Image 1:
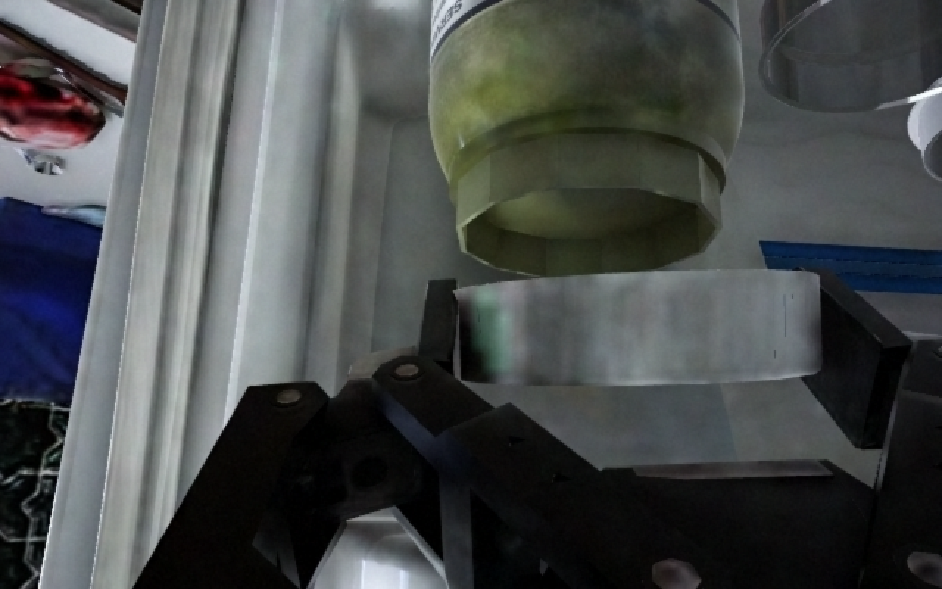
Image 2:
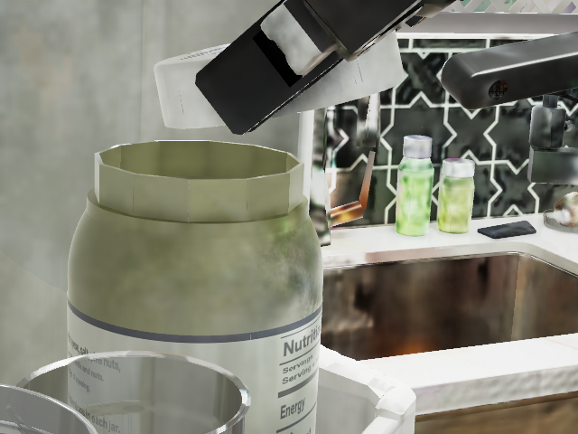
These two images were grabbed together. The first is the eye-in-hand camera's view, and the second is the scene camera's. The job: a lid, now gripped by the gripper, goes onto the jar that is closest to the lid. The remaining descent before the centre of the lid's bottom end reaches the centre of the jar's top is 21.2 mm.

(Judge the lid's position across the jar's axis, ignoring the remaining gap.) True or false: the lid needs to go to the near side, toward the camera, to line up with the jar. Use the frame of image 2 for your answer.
False
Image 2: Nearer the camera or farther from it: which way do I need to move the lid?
Farther from it.
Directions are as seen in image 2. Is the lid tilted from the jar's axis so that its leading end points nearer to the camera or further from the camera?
Nearer
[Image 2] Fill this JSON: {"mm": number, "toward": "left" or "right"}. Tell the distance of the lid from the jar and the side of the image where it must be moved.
{"mm": 27, "toward": "left"}
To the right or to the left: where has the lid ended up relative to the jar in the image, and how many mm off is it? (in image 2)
To the right, 27 mm
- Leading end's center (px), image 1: (625, 286)
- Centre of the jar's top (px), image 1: (584, 241)
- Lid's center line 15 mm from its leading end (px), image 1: (628, 355)
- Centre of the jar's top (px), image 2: (199, 157)
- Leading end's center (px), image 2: (284, 101)
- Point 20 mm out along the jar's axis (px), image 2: (200, 96)
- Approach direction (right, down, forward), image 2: [-0.04, 0.97, 0.24]
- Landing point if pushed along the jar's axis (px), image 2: (281, 168)
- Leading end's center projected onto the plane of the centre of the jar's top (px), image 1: (622, 195)
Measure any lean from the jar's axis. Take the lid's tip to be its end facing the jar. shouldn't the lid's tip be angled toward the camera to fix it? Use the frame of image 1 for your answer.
no
